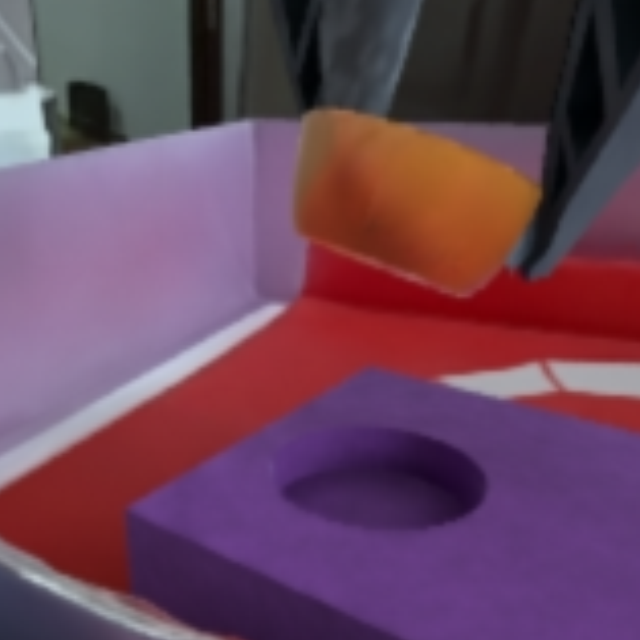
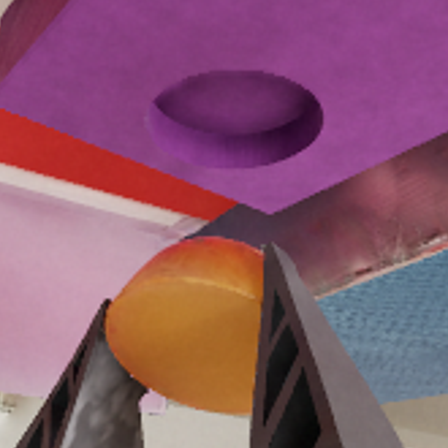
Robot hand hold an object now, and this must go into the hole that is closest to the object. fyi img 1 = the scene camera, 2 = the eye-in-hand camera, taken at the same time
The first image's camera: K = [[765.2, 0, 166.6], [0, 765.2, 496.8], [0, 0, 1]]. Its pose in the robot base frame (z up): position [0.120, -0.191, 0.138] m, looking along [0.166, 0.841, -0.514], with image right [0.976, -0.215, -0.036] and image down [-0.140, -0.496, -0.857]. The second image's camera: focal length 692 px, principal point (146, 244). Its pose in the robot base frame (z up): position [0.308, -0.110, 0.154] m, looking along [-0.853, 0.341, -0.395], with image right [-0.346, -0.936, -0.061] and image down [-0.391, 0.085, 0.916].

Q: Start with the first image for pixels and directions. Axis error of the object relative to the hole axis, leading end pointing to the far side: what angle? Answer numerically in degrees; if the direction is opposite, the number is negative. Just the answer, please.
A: -17
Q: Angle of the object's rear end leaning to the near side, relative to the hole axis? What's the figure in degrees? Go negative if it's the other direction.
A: -17
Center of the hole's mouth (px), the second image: (232, 125)
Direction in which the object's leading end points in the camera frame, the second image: [0.28, -0.68, 0.67]
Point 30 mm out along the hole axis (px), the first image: (394, 312)
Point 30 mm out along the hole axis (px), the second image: (231, 250)
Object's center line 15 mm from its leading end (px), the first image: (420, 170)
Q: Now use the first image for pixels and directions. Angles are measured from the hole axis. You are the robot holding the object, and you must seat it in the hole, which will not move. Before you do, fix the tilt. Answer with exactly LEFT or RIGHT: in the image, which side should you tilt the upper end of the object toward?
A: LEFT
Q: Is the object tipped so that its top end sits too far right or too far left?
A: right
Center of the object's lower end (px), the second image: (222, 289)
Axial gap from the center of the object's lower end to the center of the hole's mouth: 37.4 mm
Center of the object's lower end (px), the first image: (378, 265)
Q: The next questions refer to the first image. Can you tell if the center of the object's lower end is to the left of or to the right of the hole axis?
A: Left
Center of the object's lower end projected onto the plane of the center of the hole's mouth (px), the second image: (225, 132)
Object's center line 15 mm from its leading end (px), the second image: (206, 347)
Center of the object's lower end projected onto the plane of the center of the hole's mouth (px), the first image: (357, 468)
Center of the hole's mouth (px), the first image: (375, 472)
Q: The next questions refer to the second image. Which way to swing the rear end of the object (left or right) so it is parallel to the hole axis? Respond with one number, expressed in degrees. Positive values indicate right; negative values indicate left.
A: 11
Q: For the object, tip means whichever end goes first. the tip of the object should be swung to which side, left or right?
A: left
